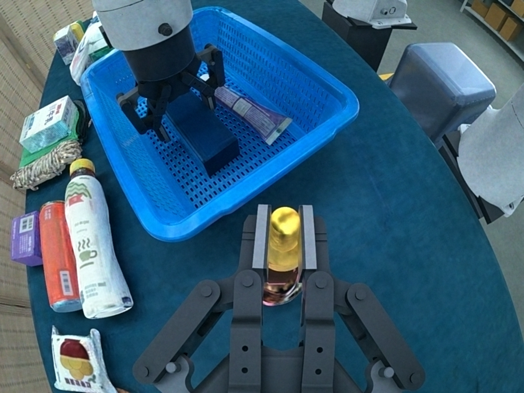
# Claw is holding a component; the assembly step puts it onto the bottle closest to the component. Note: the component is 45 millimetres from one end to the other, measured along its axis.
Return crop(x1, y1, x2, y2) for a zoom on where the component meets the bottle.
crop(200, 190, 330, 320)
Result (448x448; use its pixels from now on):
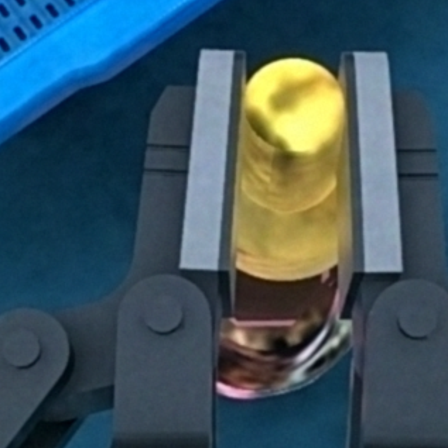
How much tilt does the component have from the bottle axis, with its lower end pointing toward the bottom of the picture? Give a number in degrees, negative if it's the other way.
5
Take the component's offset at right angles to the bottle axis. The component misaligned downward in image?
No
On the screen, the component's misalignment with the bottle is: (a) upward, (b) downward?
(a) upward
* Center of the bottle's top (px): [265, 253]
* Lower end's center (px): [283, 194]
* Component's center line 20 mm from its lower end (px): [287, 160]
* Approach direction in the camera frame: [0.02, 0.39, 0.92]
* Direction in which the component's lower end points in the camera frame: [0.03, 0.48, 0.88]
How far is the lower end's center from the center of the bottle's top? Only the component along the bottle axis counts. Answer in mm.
Unclear when looking along the axis: about 0 to 9 mm. A side view would settle it.
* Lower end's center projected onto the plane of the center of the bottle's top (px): [282, 200]
